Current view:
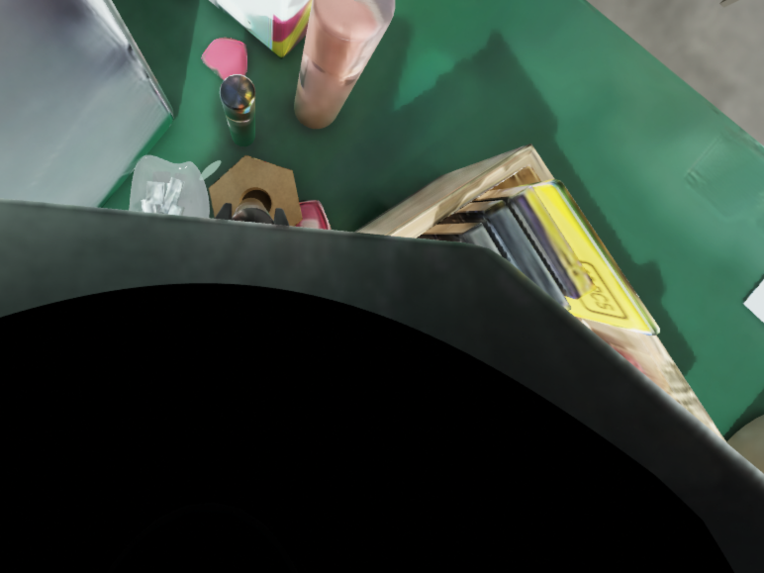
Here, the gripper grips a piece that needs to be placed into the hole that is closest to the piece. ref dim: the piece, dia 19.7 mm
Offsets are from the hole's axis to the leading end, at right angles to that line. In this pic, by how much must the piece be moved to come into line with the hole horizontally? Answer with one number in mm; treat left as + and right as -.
-2.1 mm
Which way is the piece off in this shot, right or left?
It's off to the left.
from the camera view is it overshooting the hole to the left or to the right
to the left
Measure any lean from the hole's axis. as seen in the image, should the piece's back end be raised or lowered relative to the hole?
it should be raised.
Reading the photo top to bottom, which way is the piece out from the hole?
Toward the bottom
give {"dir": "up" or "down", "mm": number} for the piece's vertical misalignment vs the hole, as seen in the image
{"dir": "down", "mm": 6.8}
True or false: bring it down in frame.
False
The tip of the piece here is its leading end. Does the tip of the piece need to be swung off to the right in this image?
Yes.
